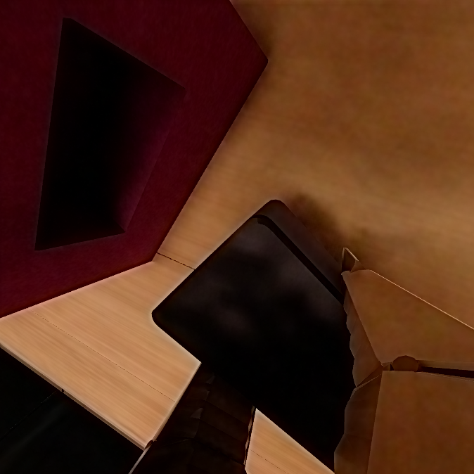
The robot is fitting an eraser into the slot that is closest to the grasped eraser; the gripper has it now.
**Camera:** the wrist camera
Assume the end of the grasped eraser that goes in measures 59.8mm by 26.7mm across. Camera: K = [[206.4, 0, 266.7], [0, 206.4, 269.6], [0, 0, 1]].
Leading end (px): [208, 256]
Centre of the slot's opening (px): [108, 173]
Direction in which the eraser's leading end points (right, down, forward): [-0.68, -0.70, -0.23]
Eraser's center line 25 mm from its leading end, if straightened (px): [257, 308]
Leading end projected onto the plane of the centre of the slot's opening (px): [129, 173]
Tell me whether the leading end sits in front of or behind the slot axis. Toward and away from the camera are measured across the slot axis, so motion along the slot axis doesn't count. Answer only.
Behind
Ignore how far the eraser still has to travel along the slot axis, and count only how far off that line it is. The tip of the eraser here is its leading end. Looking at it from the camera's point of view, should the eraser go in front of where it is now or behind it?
front
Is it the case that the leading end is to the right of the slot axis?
Yes
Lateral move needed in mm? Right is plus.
-4.8 mm
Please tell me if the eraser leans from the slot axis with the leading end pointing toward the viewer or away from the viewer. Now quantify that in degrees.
12° toward
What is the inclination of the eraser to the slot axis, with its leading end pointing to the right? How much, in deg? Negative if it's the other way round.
-3
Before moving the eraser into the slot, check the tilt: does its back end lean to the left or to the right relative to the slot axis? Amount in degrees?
3° right
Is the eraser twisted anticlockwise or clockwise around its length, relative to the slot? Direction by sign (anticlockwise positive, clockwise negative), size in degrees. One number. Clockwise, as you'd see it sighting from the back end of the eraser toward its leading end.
-1
